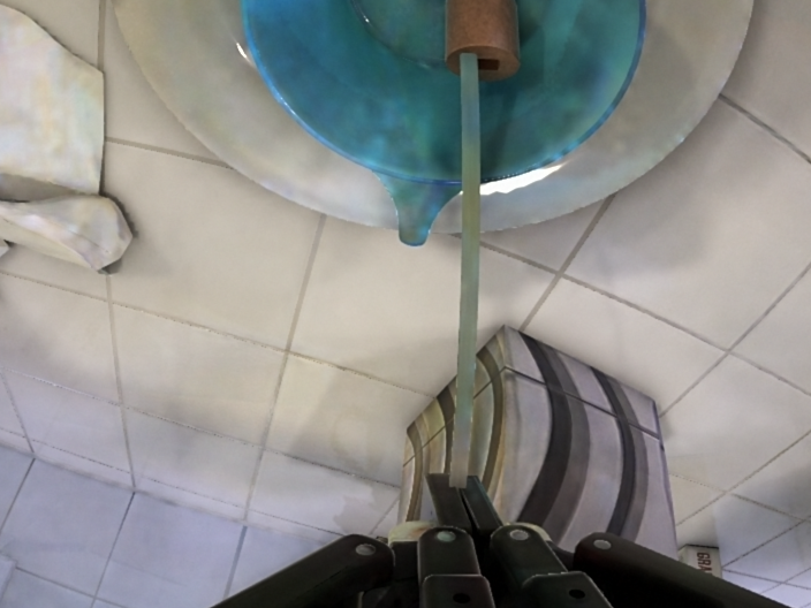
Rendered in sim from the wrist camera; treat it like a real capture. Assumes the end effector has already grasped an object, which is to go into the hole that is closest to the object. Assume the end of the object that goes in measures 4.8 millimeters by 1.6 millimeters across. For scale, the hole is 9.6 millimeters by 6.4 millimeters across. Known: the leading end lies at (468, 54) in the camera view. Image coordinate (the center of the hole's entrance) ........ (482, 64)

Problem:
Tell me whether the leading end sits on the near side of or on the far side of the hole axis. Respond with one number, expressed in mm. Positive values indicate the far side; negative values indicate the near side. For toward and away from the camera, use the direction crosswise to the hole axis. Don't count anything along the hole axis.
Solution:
-6.6

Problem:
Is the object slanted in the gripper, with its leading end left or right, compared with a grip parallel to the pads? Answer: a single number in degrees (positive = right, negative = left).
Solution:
0

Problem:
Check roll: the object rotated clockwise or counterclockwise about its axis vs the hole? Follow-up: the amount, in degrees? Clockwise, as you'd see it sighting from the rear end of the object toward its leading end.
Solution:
Unclear from this view: probably between 33° clockwise and 2° clockwise. I'd look again from closer, or from another side.

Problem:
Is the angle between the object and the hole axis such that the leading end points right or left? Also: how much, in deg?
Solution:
left, 1°

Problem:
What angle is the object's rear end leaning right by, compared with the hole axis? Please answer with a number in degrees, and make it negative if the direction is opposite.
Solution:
+1

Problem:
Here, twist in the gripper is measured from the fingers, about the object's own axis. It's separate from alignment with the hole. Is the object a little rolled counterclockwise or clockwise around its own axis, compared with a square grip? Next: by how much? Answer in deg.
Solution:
Unclear from this view: somewhere between 17° clockwise and 14° counterclockwise. A closer look or another angle would help.

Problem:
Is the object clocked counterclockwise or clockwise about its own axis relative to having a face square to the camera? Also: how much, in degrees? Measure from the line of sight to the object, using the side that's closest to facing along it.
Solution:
Unclear from this view: probably between 13° clockwise and 18° counterclockwise. A closer look or another angle would help.

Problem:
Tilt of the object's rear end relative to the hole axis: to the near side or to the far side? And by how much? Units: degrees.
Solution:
far side, 7°

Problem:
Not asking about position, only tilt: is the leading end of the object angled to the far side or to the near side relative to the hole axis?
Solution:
near side
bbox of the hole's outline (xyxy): [465, 58, 499, 70]
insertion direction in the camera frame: [0.07, -0.99, -0.08]
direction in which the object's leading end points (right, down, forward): [0.02, -0.98, -0.20]
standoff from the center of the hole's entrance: 0.7 mm
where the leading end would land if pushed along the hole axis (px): (468, 52)
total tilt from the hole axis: 7°
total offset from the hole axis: 7.7 mm
